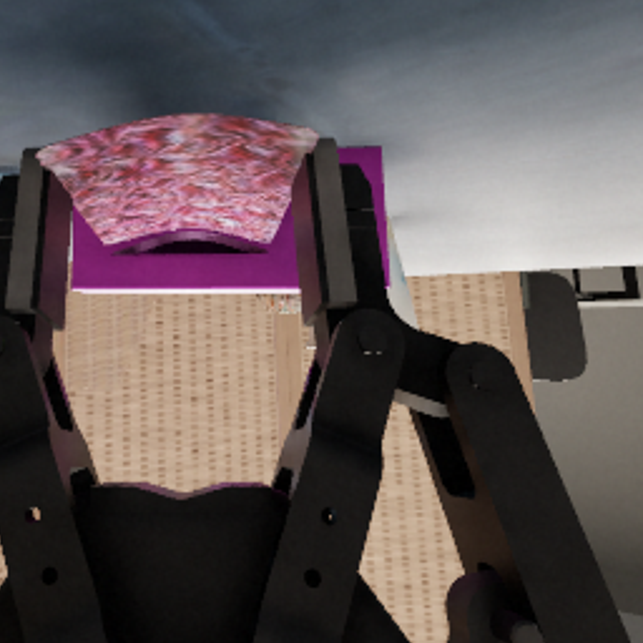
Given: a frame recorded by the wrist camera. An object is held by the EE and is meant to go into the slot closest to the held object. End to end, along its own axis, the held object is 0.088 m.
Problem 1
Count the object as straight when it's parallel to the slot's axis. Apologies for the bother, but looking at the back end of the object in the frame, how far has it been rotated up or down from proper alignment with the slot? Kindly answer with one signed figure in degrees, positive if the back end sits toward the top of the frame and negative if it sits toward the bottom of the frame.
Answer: +6°

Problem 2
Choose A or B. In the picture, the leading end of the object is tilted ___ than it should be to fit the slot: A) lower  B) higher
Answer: A

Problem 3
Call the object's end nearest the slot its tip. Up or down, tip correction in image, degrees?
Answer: Up 6°
